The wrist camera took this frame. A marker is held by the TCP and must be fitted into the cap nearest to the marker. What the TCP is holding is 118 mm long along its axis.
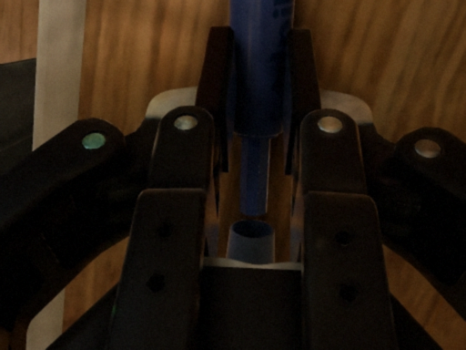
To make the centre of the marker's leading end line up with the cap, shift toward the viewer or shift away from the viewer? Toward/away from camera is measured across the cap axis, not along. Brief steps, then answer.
Leading end at (253, 210), cap at (252, 228)
Gap along the axis ≈ 7.3 mm
Pushed straight in, it lands at (251, 230)
Its miss has a component of 2.4 px toward the viewer
Scale that way ≈ 1.35 px/mm
Offset = 2.4 / 1.35 = 1.8 mm
So: Away

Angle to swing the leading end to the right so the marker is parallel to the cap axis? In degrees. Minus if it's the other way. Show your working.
Leading end at (253, 210)
50 mm back along its center line: (259, 49)
If it were straight, that would be at (264, 49)
The difference has a component of 4.9 px to the left
At about 3.51 px/mm, that's 4.9 / 3.51 = 1.4 mm
Its tail end leans asin(1.4 / 50) = 2° that way, so its leading end points to the right
So: -2

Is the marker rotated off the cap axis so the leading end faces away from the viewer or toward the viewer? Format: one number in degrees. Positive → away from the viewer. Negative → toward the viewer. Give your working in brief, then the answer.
If it were straight, the marker would be seen about 66° from end-on
It's seen about 66° from end-on
Its tail end leans 66 - 66 = 0°
So: 0
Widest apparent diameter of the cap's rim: 40 px
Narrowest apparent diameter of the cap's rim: 18 px
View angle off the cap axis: 64 deg
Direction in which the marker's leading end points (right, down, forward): [-0.02, 0.94, 0.33]
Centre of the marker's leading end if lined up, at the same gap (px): (253, 208)
